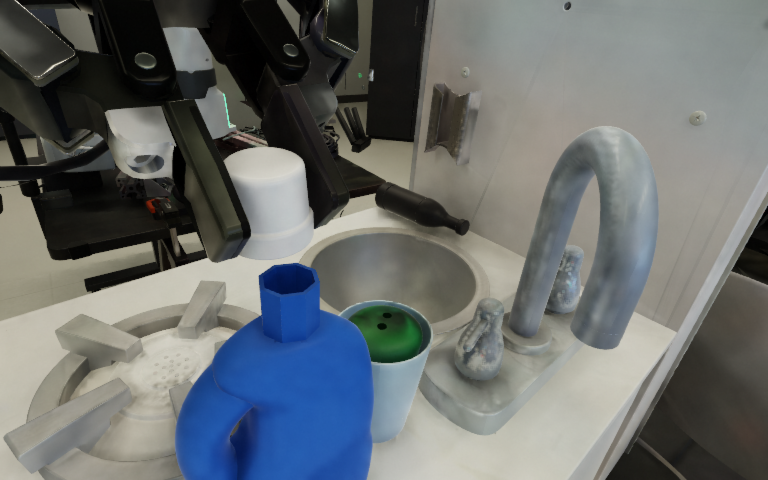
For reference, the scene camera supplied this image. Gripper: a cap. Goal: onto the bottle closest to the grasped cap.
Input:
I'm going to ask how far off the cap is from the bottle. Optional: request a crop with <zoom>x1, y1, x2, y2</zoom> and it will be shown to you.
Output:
<zoom>100, 90, 370, 360</zoom>
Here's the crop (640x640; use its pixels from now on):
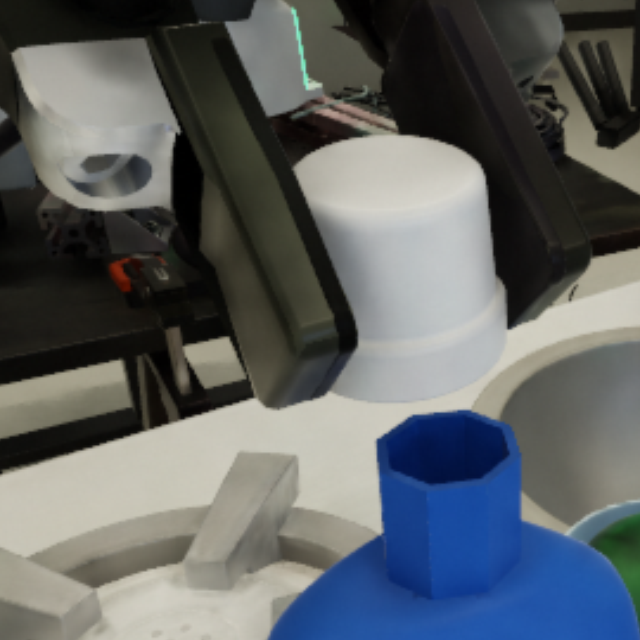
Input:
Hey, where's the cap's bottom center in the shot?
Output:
x=403, y=341
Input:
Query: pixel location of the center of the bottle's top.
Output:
x=447, y=447
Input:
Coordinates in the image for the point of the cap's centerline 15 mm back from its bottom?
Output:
x=392, y=234
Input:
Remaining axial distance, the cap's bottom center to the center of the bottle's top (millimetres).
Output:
19.7 mm
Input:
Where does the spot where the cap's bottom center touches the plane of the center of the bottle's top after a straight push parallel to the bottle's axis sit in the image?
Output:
x=410, y=471
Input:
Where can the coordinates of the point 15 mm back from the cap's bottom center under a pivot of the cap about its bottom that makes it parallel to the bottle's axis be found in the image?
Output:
x=396, y=228
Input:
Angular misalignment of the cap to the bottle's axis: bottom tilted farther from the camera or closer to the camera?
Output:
farther
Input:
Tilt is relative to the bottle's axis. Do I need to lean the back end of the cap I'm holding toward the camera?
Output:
No.
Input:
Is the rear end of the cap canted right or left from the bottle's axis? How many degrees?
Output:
1° left
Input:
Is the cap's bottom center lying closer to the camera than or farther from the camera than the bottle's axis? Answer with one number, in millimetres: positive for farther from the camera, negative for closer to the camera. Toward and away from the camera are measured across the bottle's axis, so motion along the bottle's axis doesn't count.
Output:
-4.8
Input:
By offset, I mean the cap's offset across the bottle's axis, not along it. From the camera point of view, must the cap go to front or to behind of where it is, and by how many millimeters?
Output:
To behind, 4.8 mm
